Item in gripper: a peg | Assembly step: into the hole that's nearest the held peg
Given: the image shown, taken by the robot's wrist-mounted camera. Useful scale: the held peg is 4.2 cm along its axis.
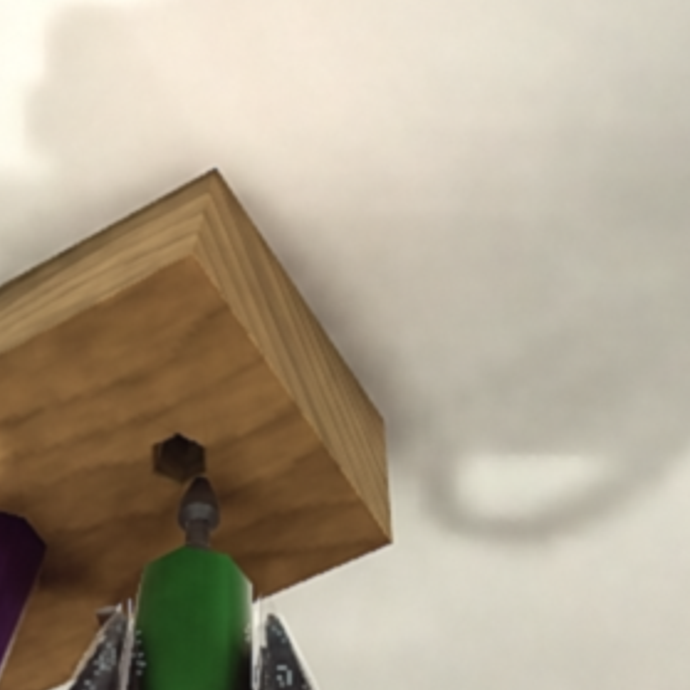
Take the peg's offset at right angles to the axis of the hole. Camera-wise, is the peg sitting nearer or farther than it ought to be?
farther

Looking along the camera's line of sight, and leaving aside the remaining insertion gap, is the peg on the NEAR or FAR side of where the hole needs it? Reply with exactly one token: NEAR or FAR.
FAR

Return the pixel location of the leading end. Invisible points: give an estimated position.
x=201, y=481

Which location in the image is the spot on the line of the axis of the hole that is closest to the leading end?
x=177, y=467

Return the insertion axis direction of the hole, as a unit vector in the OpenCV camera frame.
[0.07, -0.33, 0.94]

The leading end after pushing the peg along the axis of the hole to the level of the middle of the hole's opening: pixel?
x=202, y=474

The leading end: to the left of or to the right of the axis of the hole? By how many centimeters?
right, 0.3 cm

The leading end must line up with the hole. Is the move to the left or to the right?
left

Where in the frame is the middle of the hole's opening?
x=179, y=460

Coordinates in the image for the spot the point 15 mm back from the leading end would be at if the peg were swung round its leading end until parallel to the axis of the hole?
x=183, y=578

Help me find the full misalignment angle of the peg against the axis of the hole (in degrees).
5°
